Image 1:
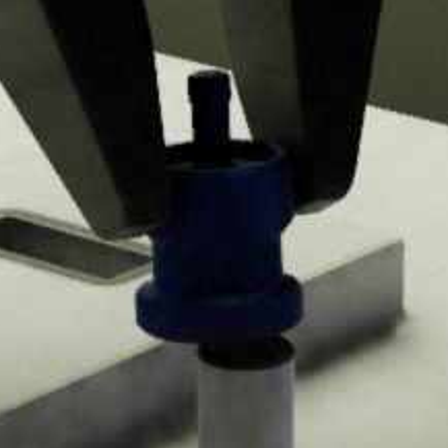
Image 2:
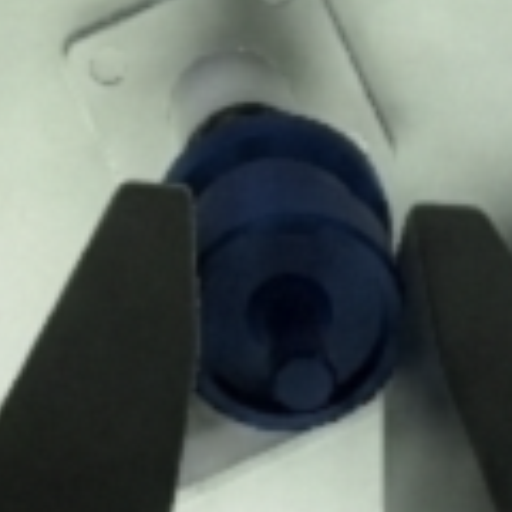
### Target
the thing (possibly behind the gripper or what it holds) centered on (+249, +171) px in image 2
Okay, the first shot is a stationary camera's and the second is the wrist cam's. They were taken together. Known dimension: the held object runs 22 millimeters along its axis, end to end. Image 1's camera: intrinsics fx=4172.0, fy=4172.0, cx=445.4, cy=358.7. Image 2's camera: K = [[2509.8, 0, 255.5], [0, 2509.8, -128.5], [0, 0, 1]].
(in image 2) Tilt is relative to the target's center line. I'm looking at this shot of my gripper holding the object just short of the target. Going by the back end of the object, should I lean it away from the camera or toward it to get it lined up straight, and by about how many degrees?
Toward the camera, 6°
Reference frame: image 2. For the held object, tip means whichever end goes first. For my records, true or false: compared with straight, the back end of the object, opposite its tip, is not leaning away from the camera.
False
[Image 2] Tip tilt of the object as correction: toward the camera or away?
As correction, the tip should be tilted 6° away from the camera.
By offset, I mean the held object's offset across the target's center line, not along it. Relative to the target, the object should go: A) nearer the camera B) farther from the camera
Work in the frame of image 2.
A
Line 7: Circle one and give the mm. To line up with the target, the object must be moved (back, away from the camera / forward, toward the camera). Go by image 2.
Forward, toward the camera, 2.9 mm
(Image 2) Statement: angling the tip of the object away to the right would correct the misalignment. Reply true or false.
false
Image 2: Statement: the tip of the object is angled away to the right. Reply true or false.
true
